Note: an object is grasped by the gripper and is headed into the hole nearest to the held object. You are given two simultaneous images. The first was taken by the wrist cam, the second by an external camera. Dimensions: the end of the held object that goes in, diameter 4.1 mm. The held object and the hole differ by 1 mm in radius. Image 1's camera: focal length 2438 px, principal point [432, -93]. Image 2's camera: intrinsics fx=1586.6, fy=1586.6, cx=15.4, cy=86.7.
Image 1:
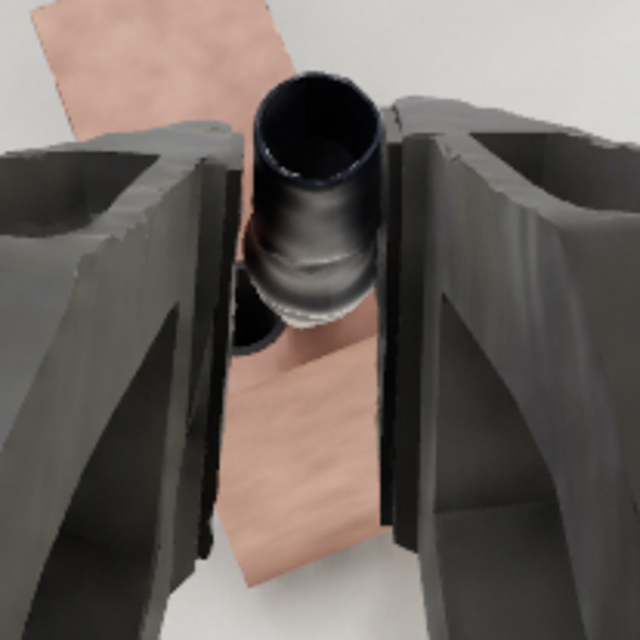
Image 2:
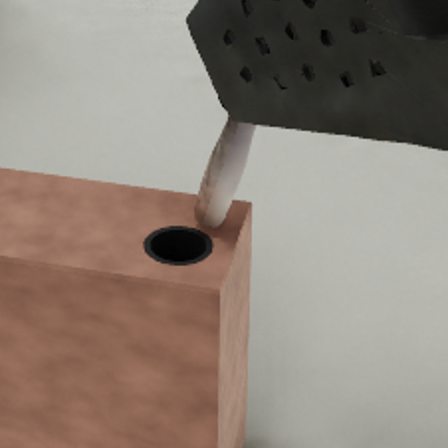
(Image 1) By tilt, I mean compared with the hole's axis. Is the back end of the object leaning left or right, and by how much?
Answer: Right, 4°
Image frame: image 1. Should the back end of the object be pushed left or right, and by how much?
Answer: Left, 4°
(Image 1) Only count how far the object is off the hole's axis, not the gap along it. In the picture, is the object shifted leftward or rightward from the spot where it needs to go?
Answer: It's shifted rightward.
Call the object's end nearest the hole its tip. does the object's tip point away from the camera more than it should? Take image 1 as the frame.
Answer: yes
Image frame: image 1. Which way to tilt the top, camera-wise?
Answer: Away from the camera.
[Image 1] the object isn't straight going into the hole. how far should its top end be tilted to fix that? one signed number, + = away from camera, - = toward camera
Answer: +13°
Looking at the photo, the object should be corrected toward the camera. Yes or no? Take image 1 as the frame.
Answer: No
